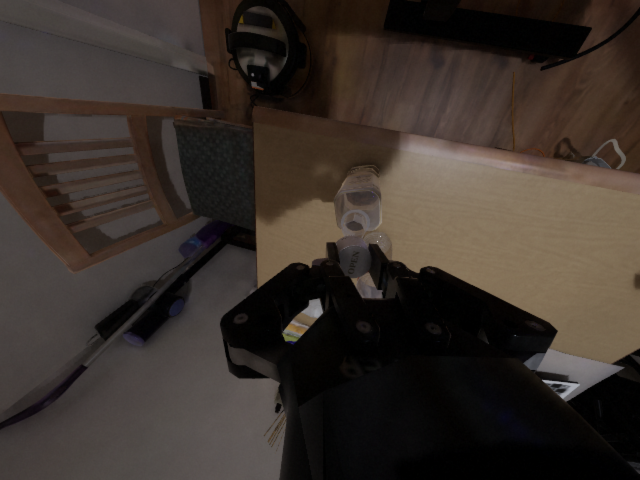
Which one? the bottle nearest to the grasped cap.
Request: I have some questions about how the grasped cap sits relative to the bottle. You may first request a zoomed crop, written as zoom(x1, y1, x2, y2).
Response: zoom(290, 190, 390, 290)
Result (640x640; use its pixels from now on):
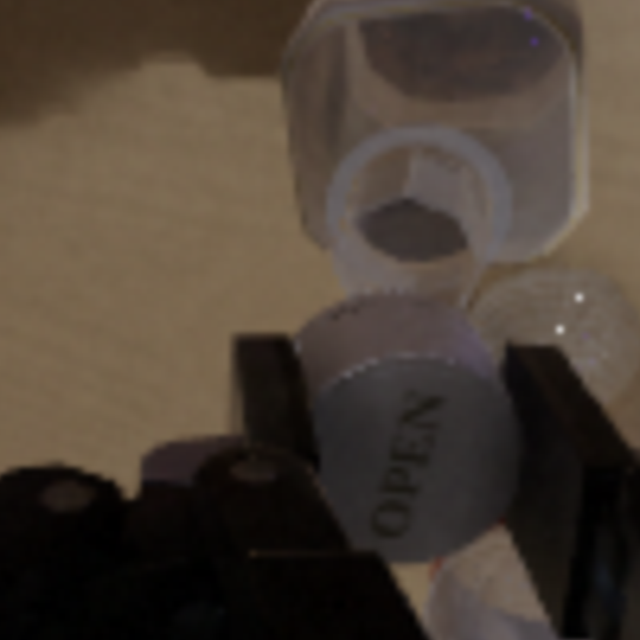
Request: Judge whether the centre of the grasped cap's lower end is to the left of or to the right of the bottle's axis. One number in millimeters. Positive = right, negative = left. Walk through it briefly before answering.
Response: Leading end at (383, 395), bottle at (407, 261)
Gap along the axis ≈ 41.3 mm
Pushed straight on, it lands at (409, 260)
Its miss has a component of 1.7 px right
Scale that way ≈ 6.1 px/mm
Offset = 1.7 / 6.1 = 0.3 mm
Final answer: +0.3
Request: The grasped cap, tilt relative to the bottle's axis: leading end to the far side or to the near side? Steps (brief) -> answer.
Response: Leading end at (383, 395)
20 mm back along its center line: (406, 460)
If it were straight, that would be at (366, 481)
The difference has a component of 24.8 px to the near side
At about 6.43 px/mm, that's 24.8 / 6.43 = 3.9 mm
Its rear end leans asin(3.9 / 20) = 11° that way, so its leading end points to the far side
Final answer: far side
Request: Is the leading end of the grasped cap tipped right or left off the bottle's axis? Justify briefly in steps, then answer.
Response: Leading end at (383, 395)
20 mm back along its center line: (406, 460)
If it were straight, that would be at (366, 481)
The difference has a component of 35.1 px right
At about 8.12 px/mm, that's 35.1 / 8.12 = 4.3 mm
Its rear end leans asin(4.3 / 20) = 12° that way, so its leading end points left
Final answer: left
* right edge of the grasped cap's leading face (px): (493, 408)
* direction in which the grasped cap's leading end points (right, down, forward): [0.00, -0.35, 0.94]
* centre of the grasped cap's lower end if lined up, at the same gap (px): (380, 396)
